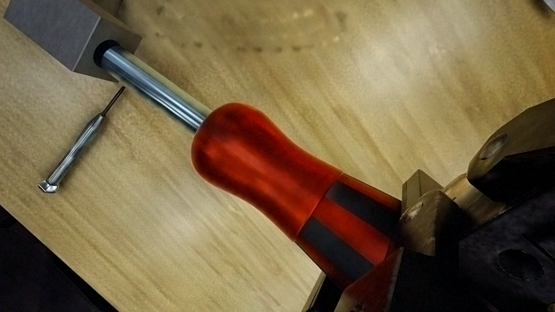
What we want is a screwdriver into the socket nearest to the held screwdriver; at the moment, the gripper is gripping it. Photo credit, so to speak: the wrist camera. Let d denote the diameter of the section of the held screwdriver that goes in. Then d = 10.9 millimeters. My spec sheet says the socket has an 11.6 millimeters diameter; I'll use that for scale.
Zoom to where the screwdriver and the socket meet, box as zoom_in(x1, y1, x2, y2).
zoom_in(90, 0, 220, 130)
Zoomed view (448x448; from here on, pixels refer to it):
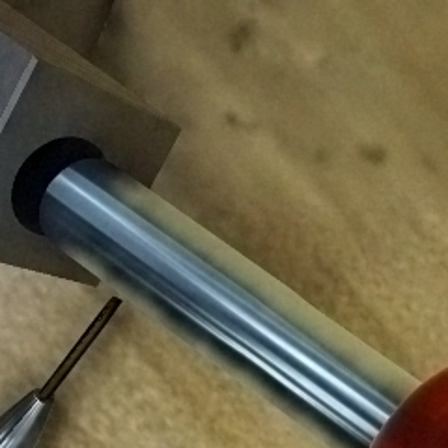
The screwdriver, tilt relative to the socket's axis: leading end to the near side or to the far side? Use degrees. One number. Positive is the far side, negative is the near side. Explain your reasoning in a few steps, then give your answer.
If it were straight, the screwdriver would be seen about 48° from end-on
It's seen about 47° from end-on
Its tail end leans 48 - 47 = 1° to the near side, so its leading end points to the far side
So: +1
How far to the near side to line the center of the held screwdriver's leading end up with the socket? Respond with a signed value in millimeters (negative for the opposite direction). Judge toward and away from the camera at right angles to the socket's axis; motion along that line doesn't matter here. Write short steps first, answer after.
Leading end at [81, 203], socket at [61, 187]
Gap along the axis ≈ 1.2 mm
Pushed straight in, it lands at [74, 197]
Its miss has a component of 16.0 px to the far side
Scale that way ≈ 7.35 px/mm
Offset = 16.0 / 7.35 = 2.2 mm
So: +2.2
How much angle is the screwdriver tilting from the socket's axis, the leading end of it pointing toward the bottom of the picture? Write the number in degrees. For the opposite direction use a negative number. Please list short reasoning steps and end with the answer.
Leading end at [81, 203]
30 mm back along its center line: [283, 348]
If it were straight, that would be at [283, 352]
The difference has a component of 4.2 px toward the top of the picture
At about 9.83 px/mm, that's 4.2 / 9.83 = 0.4 mm
Its tail end leans asin(0.4 / 30) = 1° that way, so its leading end points toward the bottom of the picture
So: +1
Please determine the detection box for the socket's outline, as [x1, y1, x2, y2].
[11, 137, 108, 235]
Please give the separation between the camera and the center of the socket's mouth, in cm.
14.1 cm
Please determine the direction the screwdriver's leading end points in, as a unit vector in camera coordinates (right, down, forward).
[-0.80, -0.56, 0.23]
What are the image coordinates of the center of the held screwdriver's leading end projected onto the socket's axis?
[69, 193]
